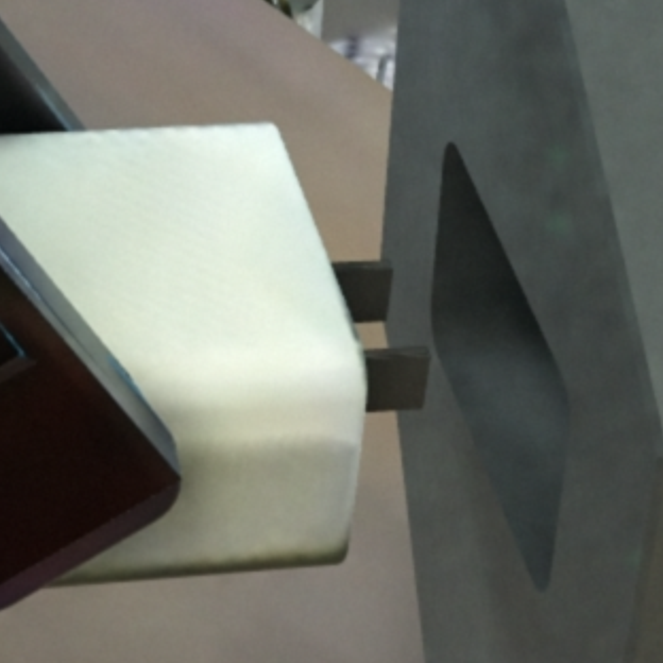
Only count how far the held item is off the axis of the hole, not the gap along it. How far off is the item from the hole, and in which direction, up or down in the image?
3 mm up

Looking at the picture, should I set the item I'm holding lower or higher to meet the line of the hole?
lower

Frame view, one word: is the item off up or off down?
up

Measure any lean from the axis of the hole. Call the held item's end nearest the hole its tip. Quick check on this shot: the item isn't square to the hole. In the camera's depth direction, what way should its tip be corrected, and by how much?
Toward the camera, 2°

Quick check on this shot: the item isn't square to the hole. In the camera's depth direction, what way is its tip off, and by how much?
Away from the camera, 2°

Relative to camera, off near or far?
Near

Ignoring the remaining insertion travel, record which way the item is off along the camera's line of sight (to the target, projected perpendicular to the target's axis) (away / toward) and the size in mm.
Toward, 1 mm

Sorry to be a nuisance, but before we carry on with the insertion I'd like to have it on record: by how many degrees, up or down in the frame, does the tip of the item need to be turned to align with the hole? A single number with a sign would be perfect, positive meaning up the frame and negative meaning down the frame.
+3°

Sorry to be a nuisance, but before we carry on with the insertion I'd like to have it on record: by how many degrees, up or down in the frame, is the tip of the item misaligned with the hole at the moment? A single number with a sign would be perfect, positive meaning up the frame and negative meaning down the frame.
-3°
